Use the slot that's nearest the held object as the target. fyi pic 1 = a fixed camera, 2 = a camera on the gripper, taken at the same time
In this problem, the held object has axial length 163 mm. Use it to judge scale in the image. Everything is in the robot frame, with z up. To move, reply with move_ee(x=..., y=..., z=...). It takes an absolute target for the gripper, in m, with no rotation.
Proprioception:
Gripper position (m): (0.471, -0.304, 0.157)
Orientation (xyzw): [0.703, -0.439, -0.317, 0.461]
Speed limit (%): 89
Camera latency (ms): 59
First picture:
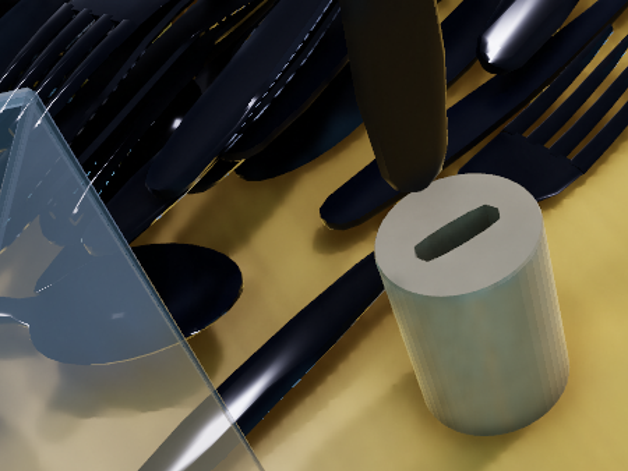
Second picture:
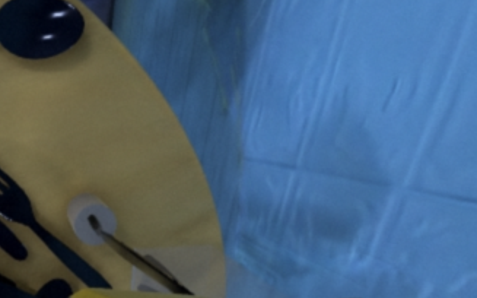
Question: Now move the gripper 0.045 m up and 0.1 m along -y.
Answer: move_ee(x=0.471, y=-0.404, z=0.202)
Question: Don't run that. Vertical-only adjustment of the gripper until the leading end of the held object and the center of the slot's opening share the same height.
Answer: move_ee(x=0.471, y=-0.304, z=0.144)
